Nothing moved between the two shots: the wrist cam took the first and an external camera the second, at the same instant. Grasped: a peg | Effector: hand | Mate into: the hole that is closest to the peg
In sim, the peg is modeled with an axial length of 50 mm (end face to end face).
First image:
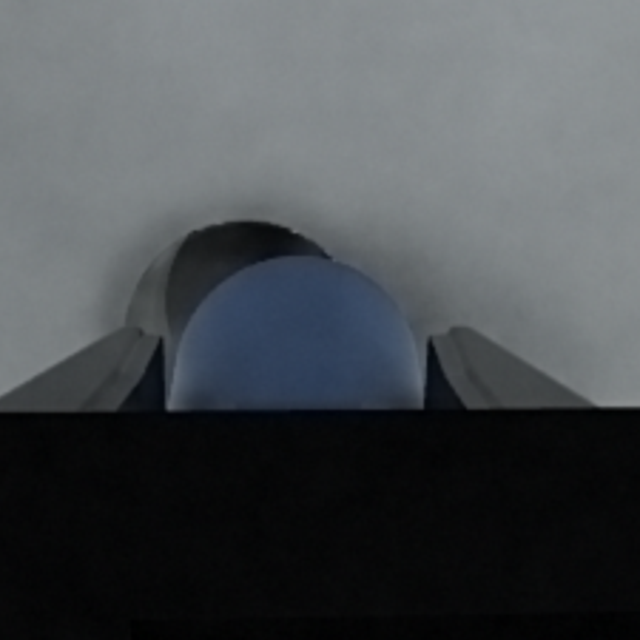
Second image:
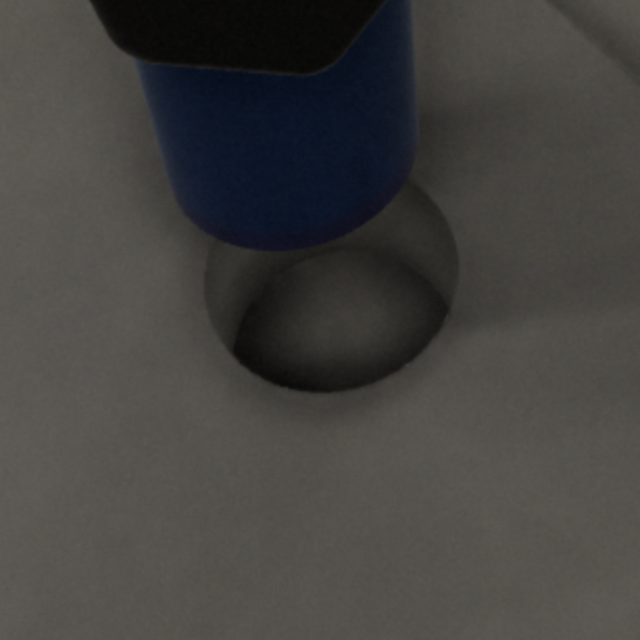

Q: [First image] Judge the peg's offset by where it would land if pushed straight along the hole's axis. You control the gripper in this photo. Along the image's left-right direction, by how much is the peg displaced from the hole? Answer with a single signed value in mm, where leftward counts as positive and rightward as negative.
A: -5.0 mm
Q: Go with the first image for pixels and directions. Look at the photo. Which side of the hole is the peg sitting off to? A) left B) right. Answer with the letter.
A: B
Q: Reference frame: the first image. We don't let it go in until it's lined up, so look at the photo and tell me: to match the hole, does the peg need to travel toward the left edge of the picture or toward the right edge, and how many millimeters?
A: Toward the left edge, 5.0 mm
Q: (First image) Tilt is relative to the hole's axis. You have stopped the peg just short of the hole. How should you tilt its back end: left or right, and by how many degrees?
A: Left, 8°
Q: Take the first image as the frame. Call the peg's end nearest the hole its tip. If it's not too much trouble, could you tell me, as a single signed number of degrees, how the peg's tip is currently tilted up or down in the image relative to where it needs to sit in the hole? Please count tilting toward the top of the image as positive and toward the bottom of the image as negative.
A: +3°
